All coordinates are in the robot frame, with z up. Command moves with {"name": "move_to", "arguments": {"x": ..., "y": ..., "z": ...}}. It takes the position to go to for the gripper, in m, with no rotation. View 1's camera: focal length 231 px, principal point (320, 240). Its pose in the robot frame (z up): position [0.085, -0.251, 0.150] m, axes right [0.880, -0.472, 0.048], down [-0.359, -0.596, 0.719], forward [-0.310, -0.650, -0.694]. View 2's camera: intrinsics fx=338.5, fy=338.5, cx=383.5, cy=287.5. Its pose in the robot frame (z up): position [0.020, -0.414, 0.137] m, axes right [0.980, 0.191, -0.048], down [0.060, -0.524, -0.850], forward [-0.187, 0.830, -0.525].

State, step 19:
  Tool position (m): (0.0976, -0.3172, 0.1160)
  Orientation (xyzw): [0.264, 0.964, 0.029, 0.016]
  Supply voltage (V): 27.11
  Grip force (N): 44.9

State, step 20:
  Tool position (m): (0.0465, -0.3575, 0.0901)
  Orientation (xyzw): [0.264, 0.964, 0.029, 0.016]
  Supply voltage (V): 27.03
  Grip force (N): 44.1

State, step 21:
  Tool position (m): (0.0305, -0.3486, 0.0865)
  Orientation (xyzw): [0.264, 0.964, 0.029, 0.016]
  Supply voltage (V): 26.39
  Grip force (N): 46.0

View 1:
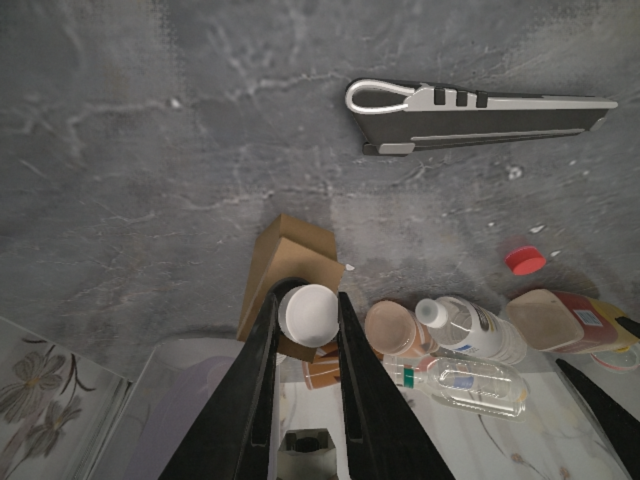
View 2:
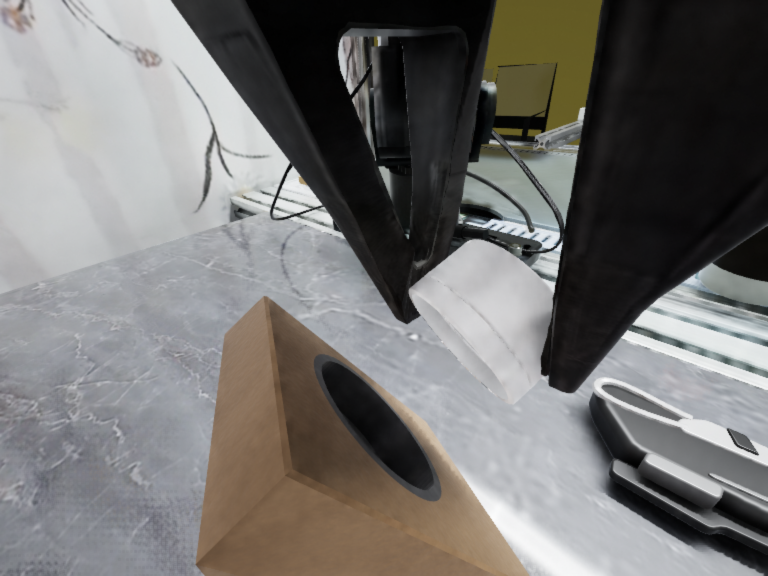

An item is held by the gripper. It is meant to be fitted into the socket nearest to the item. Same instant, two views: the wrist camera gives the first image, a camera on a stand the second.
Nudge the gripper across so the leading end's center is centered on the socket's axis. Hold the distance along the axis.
{"name": "move_to", "arguments": {"x": 0.0300, "y": -0.3468, "z": 0.0854}}
